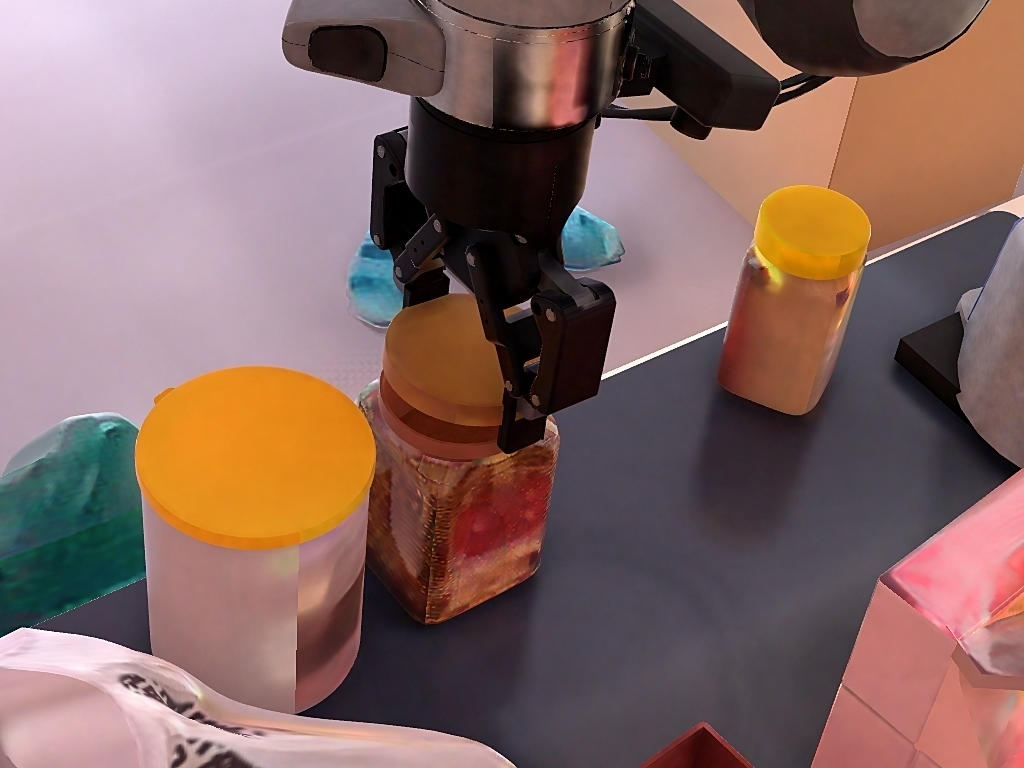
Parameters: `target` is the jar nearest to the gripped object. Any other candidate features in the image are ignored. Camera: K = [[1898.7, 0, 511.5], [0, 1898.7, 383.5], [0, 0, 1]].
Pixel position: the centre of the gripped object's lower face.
(469, 366)
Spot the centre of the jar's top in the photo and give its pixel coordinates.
(460, 387)
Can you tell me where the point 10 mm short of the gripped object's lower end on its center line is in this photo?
(472, 349)
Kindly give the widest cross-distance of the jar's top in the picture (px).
161 px
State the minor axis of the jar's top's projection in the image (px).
112 px
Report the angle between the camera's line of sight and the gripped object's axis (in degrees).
50°
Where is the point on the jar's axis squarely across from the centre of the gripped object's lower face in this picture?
(463, 360)
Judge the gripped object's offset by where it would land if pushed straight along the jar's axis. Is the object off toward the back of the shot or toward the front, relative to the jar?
Toward the front
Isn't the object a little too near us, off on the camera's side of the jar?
Yes
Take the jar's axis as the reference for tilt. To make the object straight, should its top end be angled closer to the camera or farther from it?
It should be angled closer to the camera.
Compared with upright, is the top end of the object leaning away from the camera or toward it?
away
